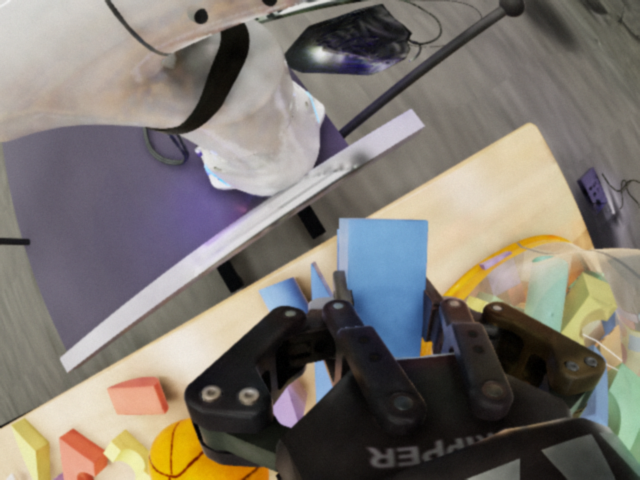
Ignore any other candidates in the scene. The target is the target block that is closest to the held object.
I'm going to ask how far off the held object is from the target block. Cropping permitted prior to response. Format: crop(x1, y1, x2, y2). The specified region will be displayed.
crop(270, 200, 460, 390)
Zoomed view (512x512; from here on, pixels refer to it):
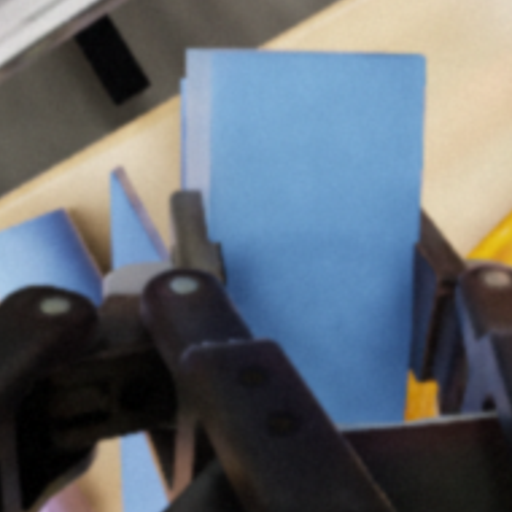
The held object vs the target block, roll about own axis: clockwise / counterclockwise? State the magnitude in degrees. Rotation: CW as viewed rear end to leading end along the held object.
clockwise, 1°
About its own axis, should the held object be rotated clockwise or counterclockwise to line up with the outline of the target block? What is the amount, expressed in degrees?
counterclockwise, 1°
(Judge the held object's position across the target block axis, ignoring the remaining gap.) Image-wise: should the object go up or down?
Down
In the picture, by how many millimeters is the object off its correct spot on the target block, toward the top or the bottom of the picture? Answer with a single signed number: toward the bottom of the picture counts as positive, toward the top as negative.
-3 mm
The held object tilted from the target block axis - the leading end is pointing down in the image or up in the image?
up
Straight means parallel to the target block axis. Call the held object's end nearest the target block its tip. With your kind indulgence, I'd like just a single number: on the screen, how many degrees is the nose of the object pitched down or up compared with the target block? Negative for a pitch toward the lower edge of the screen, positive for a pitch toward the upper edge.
+5°
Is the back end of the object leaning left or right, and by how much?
Right, 3°
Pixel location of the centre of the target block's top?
(236, 189)
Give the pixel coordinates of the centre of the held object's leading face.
(257, 198)
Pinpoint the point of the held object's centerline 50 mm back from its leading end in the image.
(292, 242)
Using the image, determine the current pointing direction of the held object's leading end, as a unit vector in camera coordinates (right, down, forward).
[0.00, -0.07, 1.00]
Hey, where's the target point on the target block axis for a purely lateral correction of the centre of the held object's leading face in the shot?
(255, 210)
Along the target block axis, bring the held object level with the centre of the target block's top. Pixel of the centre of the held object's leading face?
(237, 180)
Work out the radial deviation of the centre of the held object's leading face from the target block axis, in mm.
3 mm
